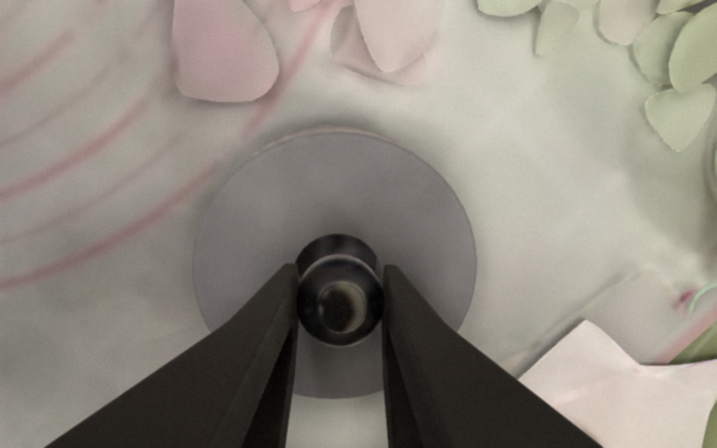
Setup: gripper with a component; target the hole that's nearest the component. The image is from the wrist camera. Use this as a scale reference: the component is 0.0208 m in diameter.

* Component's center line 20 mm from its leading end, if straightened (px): [341, 333]
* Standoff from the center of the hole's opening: 4.2 mm
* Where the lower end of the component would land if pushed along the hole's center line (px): [338, 289]
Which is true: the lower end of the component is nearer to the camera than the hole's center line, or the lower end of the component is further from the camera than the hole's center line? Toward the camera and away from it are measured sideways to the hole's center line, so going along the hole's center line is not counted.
Further
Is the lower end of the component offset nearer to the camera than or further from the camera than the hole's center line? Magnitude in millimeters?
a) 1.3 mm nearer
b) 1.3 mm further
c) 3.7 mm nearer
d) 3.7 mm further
d
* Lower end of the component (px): [339, 295]
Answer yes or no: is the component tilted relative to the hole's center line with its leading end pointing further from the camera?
Yes
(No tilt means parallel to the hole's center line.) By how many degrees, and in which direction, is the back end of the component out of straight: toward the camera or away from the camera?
19°, toward the camera
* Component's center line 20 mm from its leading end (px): [340, 302]
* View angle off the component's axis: 4 degrees
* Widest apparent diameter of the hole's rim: 88 px
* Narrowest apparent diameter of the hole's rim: 82 px
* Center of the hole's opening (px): [337, 276]
